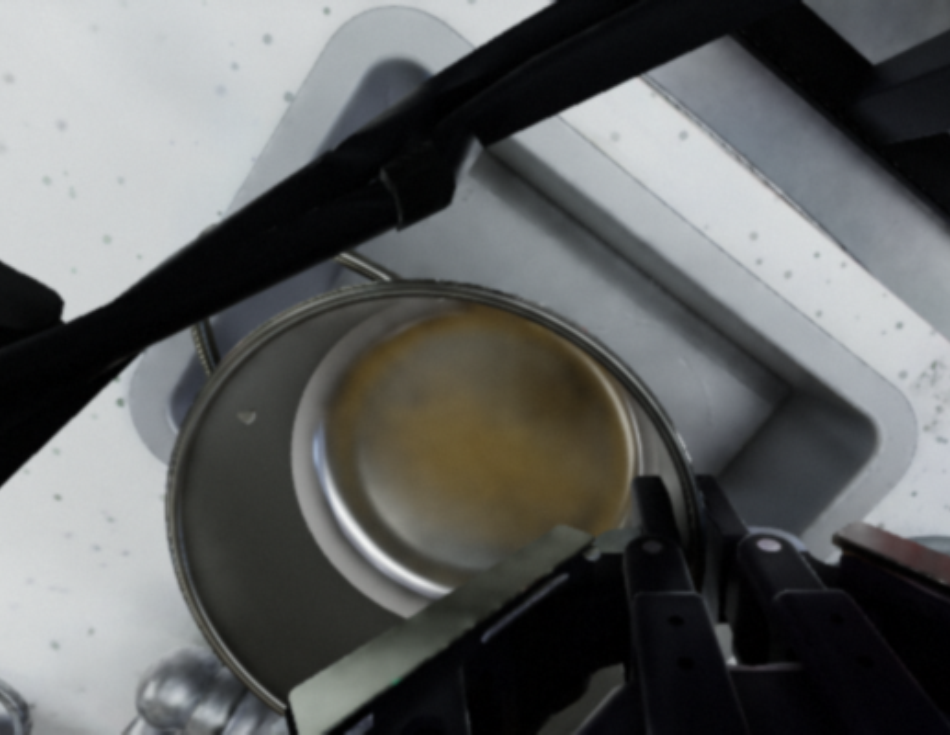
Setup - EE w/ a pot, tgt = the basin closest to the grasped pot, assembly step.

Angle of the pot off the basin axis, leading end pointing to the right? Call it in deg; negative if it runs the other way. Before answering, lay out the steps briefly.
Leading end at [482, 456]
50 mm back along its center line: [443, 528]
If it were straight, that would be at [456, 533]
The difference has a component of 13.4 px to the left
At about 3.87 px/mm, that's 13.4 / 3.87 = 3.5 mm
Its tail end leans asin(3.5 / 50) = 4° that way, so its leading end points to the right
Final answer: 4
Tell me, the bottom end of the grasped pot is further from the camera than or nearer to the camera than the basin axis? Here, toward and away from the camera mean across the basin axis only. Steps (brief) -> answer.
Leading end at [482, 456], basin at [528, 429]
Gap along the axis ≈ 19.0 mm
Pushed straight in, it lands at [490, 436]
Its miss has a component of 16.2 px further from the camera
Scale that way ≈ 2.51 px/mm
Offset = 16.2 / 2.51 = 6.5 mm
Final answer: further
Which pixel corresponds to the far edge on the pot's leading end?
[449, 585]
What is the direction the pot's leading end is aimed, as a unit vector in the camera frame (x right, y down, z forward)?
[0.05, -0.23, 0.97]
